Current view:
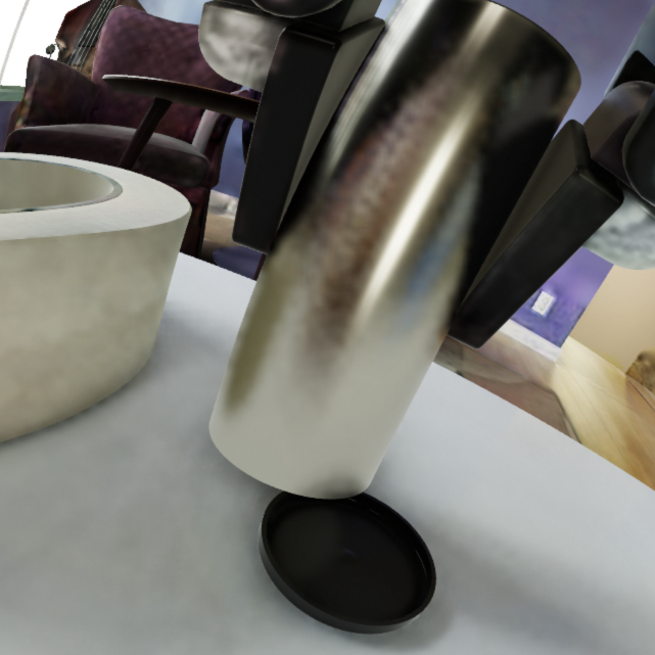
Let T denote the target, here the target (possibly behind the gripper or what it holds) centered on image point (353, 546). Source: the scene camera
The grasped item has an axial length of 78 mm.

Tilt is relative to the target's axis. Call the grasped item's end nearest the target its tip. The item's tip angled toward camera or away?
toward

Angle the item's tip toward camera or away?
away

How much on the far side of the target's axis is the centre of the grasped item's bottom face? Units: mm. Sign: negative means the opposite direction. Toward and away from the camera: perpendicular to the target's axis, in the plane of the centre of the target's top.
11.1

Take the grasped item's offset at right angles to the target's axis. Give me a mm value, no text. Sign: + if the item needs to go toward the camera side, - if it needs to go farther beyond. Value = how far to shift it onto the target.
11.1
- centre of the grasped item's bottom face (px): (292, 445)
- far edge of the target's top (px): (369, 494)
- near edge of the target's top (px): (331, 616)
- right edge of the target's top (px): (437, 583)
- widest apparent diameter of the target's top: 190 px
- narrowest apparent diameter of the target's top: 125 px
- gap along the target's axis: 6.4 mm
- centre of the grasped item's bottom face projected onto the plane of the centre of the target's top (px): (282, 471)
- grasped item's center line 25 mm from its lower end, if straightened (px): (344, 322)
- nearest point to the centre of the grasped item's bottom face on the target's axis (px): (367, 520)
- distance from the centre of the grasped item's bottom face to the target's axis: 20.5 mm
